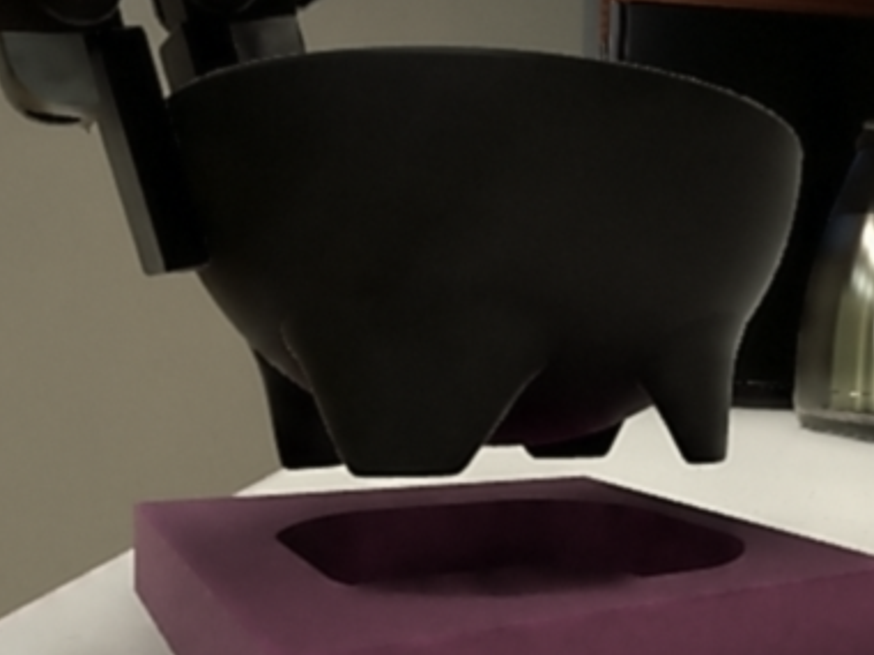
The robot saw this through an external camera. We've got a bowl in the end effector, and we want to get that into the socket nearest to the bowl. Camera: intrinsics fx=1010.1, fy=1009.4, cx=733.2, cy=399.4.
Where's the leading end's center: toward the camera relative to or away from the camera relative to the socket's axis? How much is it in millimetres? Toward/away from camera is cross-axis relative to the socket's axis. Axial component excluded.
Hard to tell from this view: somewhere between 4.0 mm toward and 6.0 mm away. A closer look or another angle would help.

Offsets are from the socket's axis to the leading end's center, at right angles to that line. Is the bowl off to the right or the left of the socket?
It's off to the left.

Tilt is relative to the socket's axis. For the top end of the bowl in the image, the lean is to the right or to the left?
left

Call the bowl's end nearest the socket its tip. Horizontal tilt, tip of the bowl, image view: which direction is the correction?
Left

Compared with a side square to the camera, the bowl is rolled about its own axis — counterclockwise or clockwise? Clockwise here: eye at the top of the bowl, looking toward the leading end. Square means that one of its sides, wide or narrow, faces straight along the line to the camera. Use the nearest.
Counterclockwise

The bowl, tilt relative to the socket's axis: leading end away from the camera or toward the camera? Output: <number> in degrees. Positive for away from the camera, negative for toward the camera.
-6

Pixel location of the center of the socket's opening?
(515, 536)

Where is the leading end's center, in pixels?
(503, 466)

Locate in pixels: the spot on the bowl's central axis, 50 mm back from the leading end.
(500, 218)

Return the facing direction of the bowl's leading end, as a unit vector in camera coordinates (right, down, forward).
[0.02, 1.00, -0.02]

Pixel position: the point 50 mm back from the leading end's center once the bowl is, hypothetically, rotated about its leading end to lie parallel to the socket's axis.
(510, 215)

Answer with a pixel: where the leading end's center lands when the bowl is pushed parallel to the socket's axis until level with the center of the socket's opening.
(501, 538)
